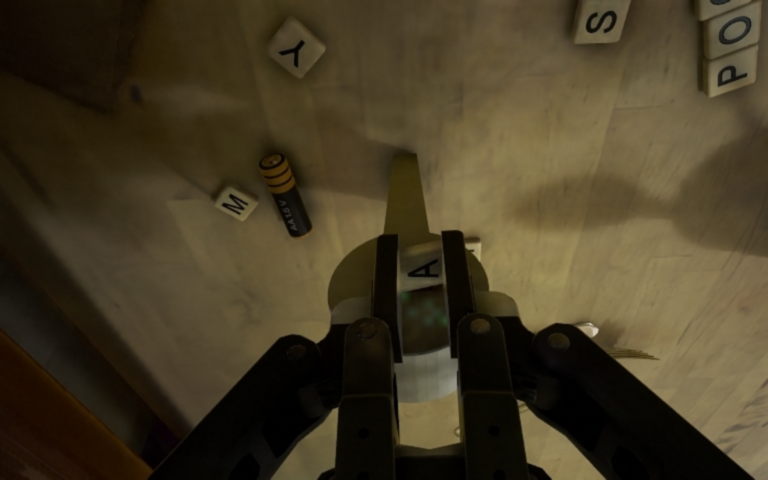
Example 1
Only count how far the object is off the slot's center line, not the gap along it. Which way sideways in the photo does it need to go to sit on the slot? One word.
left
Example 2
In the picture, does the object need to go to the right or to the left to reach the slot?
It needs to go to the left.
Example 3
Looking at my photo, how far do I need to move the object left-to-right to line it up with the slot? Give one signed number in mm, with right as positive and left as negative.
-5.3 mm
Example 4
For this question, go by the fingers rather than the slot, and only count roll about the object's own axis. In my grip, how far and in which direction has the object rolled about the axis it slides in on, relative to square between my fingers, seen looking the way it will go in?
13° counterclockwise
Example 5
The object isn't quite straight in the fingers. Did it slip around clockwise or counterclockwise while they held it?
It slipped around counterclockwise, 13 degrees.
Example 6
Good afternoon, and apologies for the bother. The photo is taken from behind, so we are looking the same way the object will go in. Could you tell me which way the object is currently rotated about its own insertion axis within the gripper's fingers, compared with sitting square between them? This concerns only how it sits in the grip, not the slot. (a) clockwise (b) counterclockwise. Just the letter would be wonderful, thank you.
b
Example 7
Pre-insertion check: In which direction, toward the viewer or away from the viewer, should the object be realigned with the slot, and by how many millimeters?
Away from the viewer, 3.2 mm
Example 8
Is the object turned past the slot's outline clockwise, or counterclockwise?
counterclockwise
